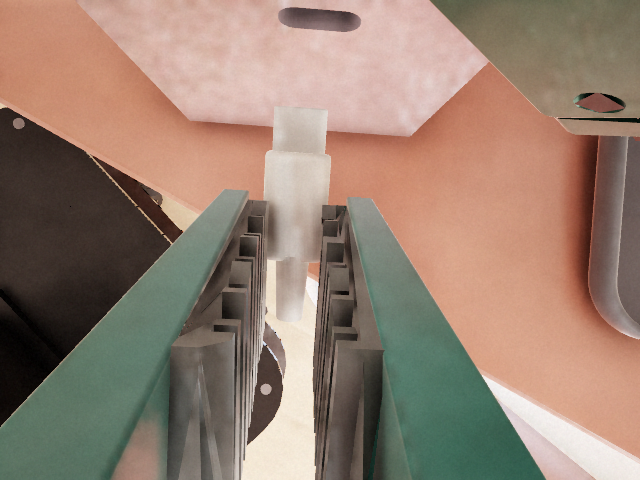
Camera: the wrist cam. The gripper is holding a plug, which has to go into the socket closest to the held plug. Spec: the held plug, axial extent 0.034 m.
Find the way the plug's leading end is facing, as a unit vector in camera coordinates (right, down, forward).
[0.07, -0.98, -0.21]

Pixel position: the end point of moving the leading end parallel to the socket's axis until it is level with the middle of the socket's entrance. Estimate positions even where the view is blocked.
(305, 37)

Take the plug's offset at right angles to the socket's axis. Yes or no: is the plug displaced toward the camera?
No

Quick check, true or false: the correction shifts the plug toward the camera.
True

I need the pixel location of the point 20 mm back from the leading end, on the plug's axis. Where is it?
(293, 234)

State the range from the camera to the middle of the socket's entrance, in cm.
7.5 cm

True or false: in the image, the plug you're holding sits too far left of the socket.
True

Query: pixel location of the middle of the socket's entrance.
(319, 20)

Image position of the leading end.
(301, 107)

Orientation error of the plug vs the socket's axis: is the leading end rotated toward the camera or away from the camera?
toward

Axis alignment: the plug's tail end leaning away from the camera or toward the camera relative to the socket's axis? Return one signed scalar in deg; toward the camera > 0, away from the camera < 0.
-12.1

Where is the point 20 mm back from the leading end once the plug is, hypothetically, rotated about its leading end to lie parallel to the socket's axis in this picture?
(292, 237)

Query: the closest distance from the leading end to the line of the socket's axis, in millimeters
7
